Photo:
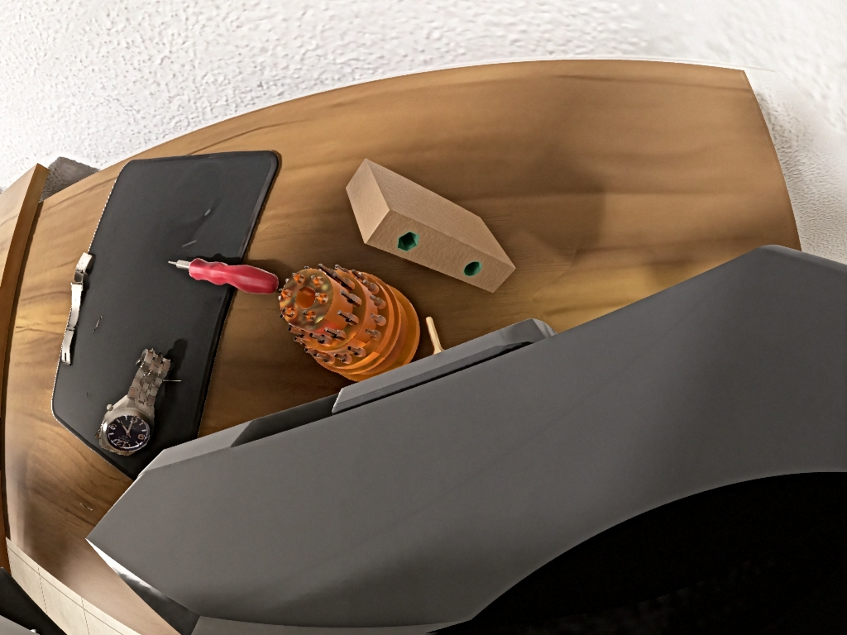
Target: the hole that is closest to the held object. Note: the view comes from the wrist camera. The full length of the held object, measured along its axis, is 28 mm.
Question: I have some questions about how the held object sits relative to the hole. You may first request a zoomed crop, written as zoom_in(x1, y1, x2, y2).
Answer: zoom_in(320, 200, 490, 370)
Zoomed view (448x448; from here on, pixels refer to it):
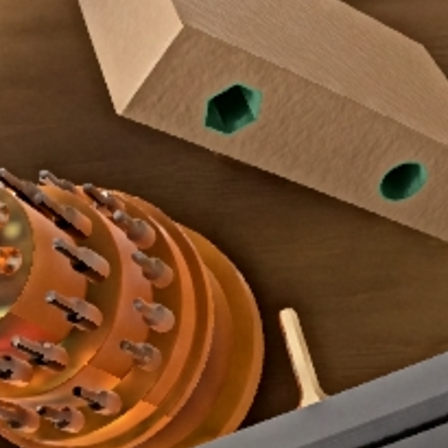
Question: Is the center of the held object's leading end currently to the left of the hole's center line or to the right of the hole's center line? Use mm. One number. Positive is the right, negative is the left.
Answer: -3.9
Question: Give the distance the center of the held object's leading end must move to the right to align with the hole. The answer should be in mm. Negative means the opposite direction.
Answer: 3.9
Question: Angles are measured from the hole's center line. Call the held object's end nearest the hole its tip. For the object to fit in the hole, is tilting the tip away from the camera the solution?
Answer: Yes
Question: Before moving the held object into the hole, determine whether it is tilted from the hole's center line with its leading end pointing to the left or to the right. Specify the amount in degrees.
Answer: 6.5 deg right
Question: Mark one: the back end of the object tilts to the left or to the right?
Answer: left
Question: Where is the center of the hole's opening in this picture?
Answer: (232, 109)
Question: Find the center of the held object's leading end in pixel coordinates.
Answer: (285, 309)
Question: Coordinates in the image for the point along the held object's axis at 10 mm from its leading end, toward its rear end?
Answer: (311, 396)
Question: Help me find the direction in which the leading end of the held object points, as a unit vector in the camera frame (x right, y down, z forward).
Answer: [-0.28, -0.91, 0.31]
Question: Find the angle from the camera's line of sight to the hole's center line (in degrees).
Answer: 41.1
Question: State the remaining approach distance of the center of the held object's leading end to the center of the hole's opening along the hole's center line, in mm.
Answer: 33.1 mm
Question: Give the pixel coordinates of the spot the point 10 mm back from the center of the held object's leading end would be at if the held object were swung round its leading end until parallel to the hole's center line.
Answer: (316, 380)
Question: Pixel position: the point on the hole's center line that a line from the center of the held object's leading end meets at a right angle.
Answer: (319, 295)
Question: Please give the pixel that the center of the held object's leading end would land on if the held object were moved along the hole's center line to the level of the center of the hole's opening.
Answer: (203, 120)
